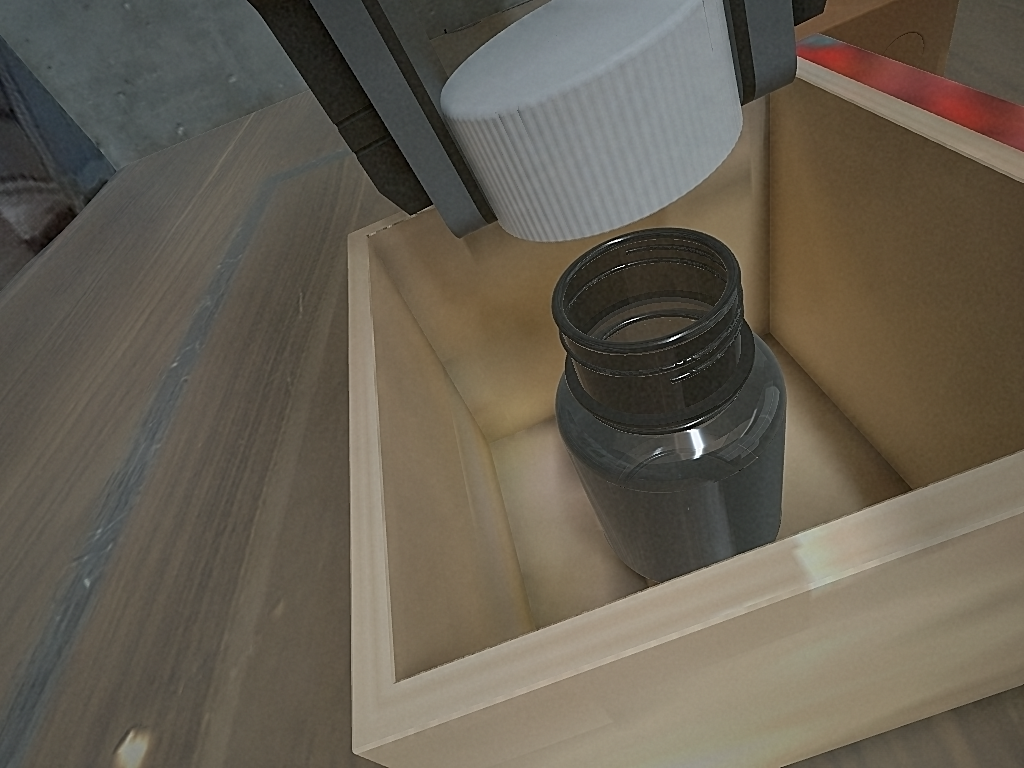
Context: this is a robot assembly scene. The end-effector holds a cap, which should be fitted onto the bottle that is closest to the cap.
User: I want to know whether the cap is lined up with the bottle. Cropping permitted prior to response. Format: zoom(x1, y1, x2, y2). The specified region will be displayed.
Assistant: zoom(270, 30, 750, 510)
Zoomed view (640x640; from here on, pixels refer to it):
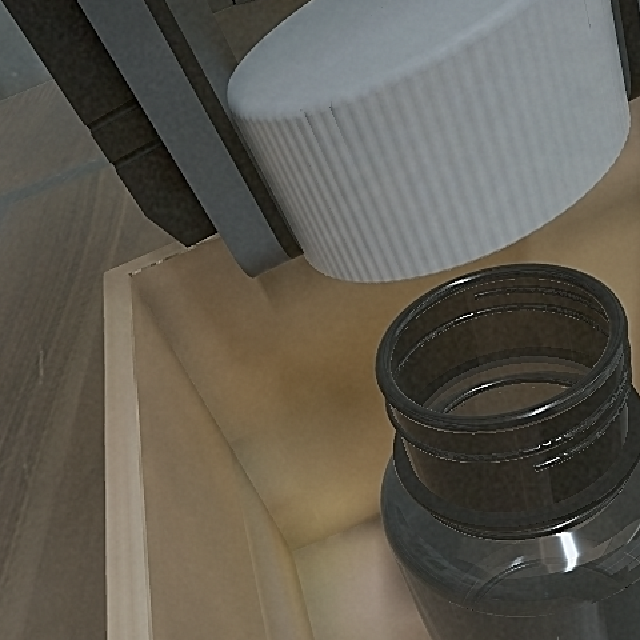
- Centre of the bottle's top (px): [493, 335]
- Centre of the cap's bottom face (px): [452, 175]
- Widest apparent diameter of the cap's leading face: 355 px
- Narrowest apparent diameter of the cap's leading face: 153 px
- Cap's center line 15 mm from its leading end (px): [404, 38]
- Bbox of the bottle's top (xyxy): [372, 260, 628, 424]
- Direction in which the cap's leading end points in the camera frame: [0.42, 0.64, 0.64]
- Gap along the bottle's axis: 22.9 mm
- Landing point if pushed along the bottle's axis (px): [486, 338]

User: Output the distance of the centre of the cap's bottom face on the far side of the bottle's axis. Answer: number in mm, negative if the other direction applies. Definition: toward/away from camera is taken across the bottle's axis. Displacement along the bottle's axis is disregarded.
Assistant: -0.3

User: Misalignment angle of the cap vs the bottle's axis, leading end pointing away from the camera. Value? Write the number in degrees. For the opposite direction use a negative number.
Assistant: -1.1

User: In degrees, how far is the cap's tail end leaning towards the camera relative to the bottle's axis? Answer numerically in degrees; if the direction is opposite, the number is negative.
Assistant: -1.1

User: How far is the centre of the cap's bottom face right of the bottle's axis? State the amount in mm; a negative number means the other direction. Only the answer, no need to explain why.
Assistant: -0.9

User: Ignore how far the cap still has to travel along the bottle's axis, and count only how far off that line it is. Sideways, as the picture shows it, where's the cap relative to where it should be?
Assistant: Too far left

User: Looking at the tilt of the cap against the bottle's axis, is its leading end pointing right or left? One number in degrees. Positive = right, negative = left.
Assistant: 6.5
